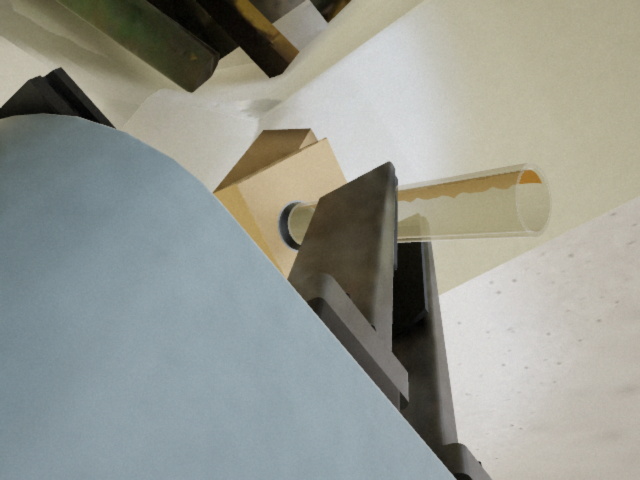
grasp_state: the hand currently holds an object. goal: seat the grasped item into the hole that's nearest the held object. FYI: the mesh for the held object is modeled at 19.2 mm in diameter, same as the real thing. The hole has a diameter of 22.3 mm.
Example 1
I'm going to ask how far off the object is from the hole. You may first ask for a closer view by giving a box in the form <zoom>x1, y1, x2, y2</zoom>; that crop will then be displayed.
<zoom>210, 130, 430, 350</zoom>
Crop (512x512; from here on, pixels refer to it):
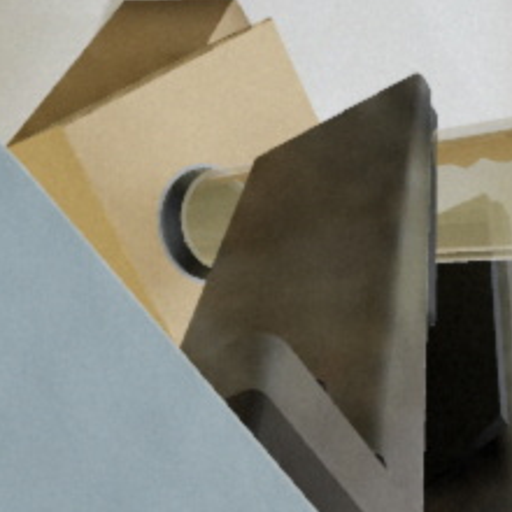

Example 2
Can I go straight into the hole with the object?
No. Tilt the object's rear end 4° toward the top of the picture, pivoting on its leading end. Move the object 3.5 mm further from the camera. Then guide it straight in.

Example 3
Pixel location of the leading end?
[223, 219]

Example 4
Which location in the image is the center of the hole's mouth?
[209, 224]

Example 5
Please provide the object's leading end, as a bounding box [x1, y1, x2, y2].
[180, 168, 263, 270]

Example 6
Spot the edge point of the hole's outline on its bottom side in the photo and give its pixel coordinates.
[221, 280]

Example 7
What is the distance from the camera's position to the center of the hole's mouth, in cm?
20.3 cm

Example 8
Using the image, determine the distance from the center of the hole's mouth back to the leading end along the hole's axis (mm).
9.4 mm

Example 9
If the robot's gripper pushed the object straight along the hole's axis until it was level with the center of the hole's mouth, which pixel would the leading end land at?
[194, 225]

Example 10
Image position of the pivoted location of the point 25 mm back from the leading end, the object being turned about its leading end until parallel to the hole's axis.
[309, 200]
